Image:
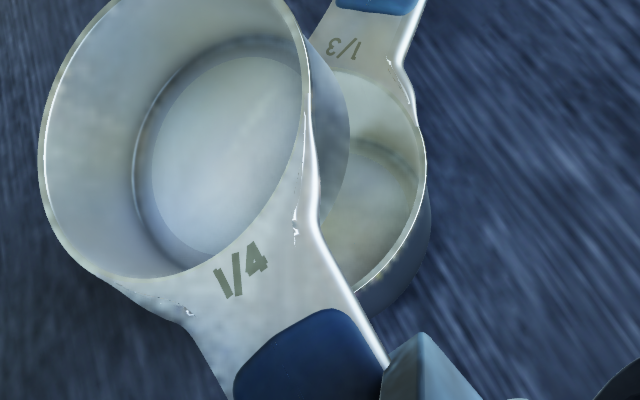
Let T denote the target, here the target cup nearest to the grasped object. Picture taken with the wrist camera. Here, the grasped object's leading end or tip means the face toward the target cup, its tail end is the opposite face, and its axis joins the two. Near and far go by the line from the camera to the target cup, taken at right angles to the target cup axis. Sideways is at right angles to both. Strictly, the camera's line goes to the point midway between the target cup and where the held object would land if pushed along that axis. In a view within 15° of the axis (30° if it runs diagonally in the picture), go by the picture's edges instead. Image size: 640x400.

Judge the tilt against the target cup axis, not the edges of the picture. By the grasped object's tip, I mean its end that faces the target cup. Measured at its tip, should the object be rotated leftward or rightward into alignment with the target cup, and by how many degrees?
Leftward, 13°

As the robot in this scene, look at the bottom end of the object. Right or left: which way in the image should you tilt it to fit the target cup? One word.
left

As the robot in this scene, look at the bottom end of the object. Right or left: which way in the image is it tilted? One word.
right

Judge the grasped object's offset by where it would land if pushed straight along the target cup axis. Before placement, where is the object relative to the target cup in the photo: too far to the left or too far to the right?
It's too far to the left.

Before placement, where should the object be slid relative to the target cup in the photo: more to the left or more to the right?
It should be slid more to the right.

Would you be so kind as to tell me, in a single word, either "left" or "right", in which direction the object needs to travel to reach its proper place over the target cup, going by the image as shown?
right

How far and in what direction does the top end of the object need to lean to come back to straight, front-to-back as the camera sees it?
6° away from the camera

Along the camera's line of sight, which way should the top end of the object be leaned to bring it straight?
Away from the camera

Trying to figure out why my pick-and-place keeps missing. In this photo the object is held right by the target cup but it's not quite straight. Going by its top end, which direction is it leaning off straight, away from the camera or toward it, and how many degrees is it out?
Toward the camera, 6°
